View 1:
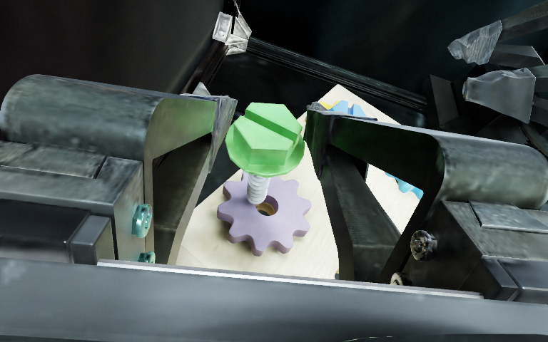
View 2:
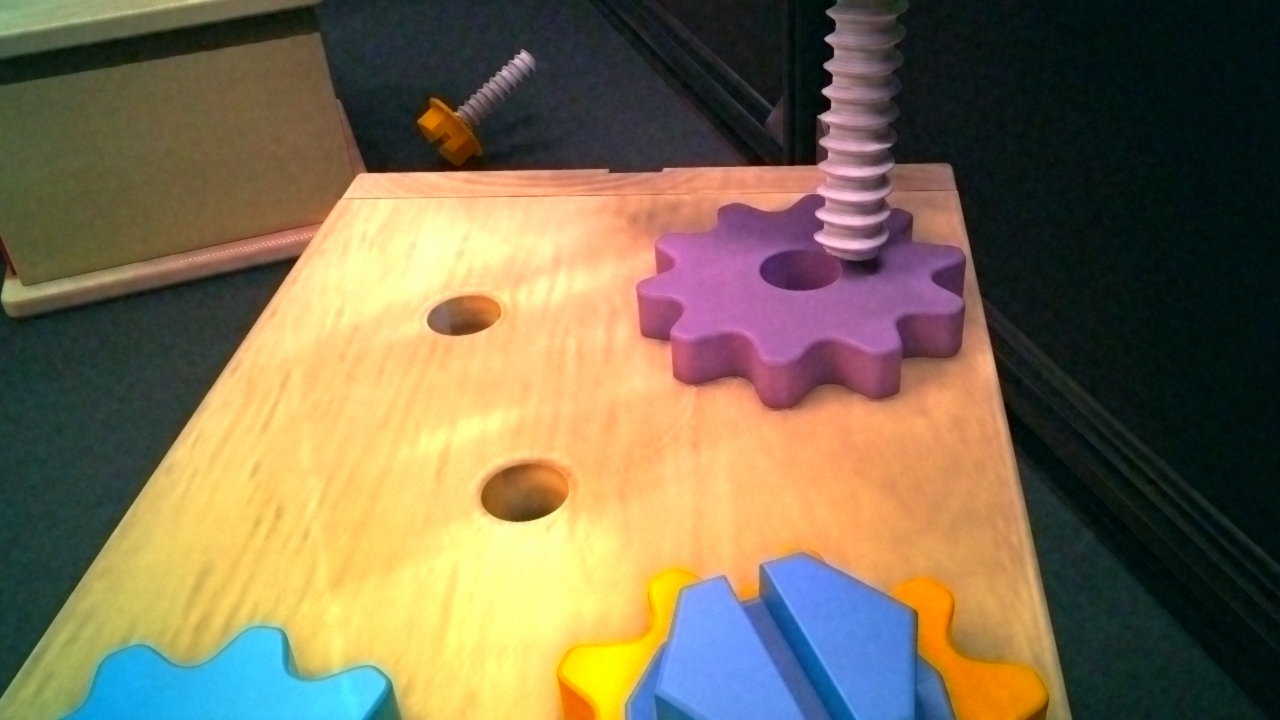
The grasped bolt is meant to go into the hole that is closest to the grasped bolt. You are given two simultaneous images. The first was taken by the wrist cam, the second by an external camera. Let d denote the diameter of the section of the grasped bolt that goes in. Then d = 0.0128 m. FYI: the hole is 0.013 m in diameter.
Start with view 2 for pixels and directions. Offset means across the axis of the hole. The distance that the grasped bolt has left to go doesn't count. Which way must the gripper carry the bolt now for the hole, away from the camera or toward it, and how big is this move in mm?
Toward the camera, 2 mm.
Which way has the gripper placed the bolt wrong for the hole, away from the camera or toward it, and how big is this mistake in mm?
Away from the camera, 2 mm.
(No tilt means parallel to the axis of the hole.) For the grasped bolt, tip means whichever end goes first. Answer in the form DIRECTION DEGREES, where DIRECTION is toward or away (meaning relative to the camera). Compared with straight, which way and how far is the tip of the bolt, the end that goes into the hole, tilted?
toward 6.2
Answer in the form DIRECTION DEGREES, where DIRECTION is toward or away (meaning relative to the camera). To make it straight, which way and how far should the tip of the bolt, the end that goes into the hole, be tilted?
away 6.2
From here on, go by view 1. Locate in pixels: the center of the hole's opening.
(267, 205)
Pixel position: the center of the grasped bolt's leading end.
(256, 196)
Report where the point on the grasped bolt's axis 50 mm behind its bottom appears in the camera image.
(266, 140)
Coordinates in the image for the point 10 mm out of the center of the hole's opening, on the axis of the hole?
(271, 196)
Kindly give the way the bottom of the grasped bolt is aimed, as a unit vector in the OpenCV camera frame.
[-0.13, 0.53, 0.84]
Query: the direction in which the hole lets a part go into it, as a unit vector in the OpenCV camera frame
[-0.23, 0.57, 0.79]
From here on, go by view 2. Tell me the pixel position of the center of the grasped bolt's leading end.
(847, 248)
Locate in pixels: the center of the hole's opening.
(800, 269)
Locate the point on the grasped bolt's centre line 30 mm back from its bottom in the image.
(859, 65)
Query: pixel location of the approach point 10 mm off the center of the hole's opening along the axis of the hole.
(800, 214)
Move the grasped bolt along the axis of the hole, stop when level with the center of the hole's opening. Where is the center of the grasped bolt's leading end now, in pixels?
(846, 263)
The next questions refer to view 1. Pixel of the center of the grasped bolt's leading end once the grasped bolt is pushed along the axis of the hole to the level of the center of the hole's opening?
(255, 198)
